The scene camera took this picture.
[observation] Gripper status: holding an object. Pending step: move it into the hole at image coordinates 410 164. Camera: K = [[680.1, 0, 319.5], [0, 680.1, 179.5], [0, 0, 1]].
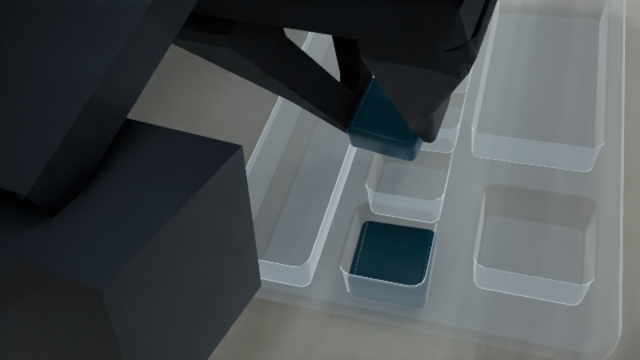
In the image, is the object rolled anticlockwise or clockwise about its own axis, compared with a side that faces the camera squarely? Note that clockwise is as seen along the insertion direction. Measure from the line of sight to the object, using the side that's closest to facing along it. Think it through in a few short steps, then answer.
Across its lower end, its midline runs from (361, 120) to (426, 136)
Square to the camera, that would run from (359, 134) to (428, 122)
So it's rolled about 28° clockwise
So: clockwise

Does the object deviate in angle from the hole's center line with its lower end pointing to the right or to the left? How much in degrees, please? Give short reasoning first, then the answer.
Lower end at (393, 128)
10 mm back along its center line: (390, 108)
If it were straight, that would be at (392, 103)
The difference has a component of 2.7 px to the left
At about 3.6 px/mm, that's 2.7 / 3.6 = 0.8 mm
Its upper end leans asin(0.8 / 10) = 5° that way, so its lower end points to the right
So: right, 5°

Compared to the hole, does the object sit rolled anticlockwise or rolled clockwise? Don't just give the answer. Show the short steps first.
Across its lower end, its midline runs from (361, 120) to (426, 136)
Matched to the hole, that would run from (359, 124) to (427, 132)
So it's rolled about 9° clockwise
So: clockwise

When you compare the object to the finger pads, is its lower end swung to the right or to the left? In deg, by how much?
left, 2°

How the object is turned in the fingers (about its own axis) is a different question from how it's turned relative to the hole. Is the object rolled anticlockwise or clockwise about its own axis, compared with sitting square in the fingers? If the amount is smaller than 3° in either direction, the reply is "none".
none

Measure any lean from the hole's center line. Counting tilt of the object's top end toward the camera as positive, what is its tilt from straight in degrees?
10°

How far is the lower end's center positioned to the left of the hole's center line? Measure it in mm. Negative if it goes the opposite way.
4.6

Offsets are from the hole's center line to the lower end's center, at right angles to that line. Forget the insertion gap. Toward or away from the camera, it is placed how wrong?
Too far away from the camera

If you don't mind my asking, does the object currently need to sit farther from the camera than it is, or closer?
closer

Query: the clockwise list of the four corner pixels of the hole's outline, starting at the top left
(381, 130), (456, 140), (442, 201), (362, 188)

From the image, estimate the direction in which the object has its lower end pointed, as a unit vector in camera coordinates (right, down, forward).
[0.18, 0.50, 0.85]

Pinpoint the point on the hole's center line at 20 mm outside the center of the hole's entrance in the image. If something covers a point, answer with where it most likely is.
(410, 113)

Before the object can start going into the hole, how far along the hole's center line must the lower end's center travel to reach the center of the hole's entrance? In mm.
3.5 mm

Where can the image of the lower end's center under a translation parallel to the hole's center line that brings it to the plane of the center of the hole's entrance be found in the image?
(393, 137)

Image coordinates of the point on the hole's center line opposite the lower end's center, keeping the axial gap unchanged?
(410, 155)

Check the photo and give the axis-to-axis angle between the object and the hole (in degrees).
11°
